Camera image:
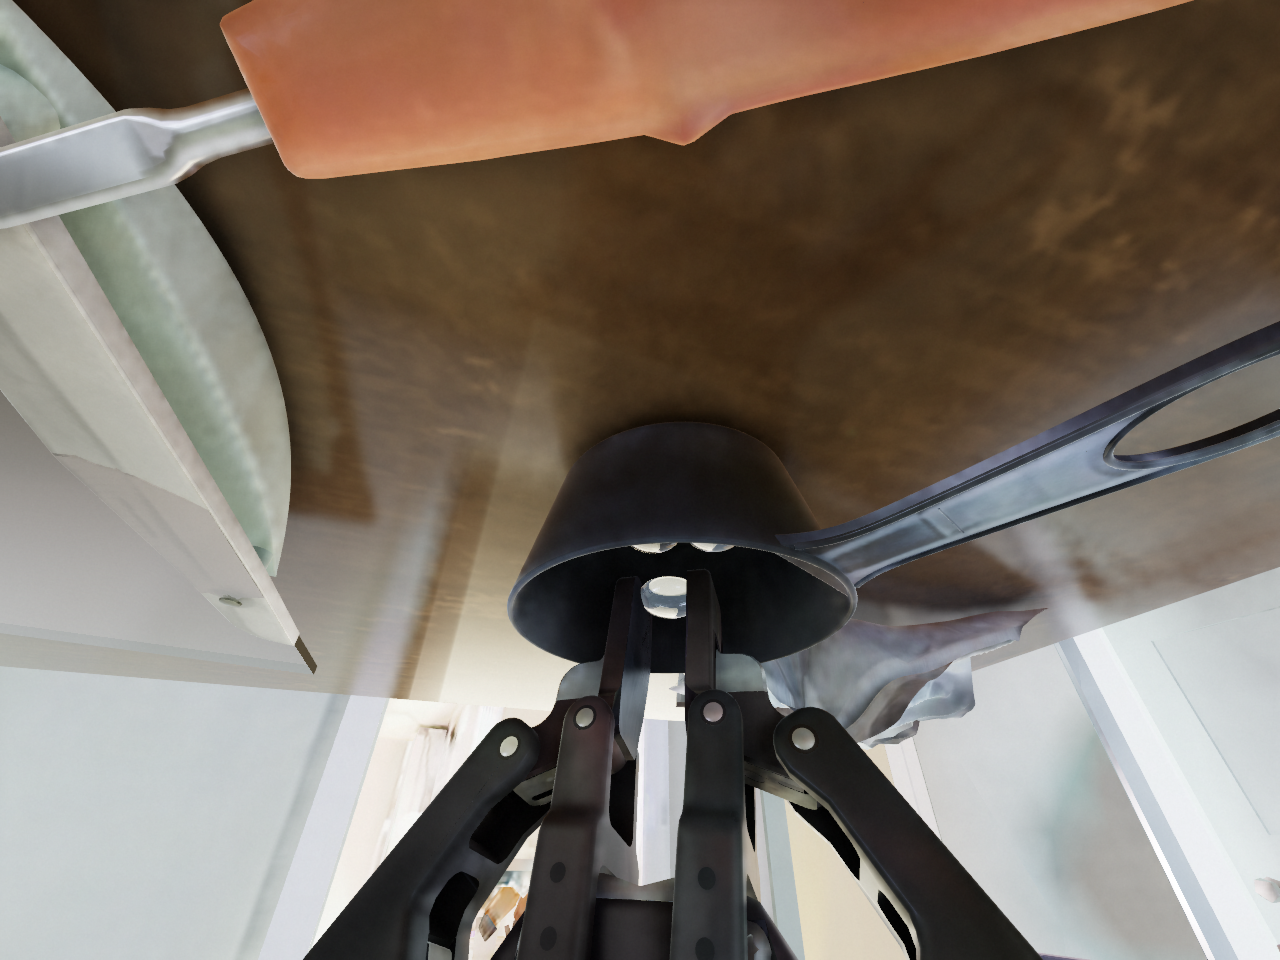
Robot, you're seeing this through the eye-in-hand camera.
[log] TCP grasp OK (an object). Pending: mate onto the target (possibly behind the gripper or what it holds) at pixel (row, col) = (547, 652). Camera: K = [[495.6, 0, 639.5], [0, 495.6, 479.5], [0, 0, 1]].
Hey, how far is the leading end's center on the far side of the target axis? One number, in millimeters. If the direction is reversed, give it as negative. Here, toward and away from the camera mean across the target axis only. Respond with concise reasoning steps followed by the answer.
Leading end at [669, 586], target at [652, 547]
Gap along the axis ≈ 12.8 mm
Pushed straight on, it lands at [668, 550]
Its miss has a component of 3.2 px farther from the camera
Scale that way ≈ 1.49 px/mm
Offset = 3.2 / 1.49 = 2.1 mm
Answer: 2.1

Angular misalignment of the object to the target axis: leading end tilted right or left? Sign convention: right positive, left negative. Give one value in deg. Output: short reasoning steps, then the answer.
Leading end at [669, 586]
10 mm back along its center line: [669, 617]
If it were straight, that would be at [670, 617]
The difference has a component of 0.6 px left
At about 3.32 px/mm, that's 0.6 / 3.32 = 0.2 mm
Its tail end leans asin(0.2 / 10) = 1° that way, so its leading end points right
Answer: 1
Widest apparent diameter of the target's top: 35 px
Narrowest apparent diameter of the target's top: 17 px
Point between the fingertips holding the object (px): [669, 593]
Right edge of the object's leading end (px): [698, 587]
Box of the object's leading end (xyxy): [641, 573, 698, 598]
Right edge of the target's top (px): [670, 547]
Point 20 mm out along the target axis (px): [652, 605]
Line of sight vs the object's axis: 64°
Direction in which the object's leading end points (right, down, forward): [0.04, -0.79, 0.62]
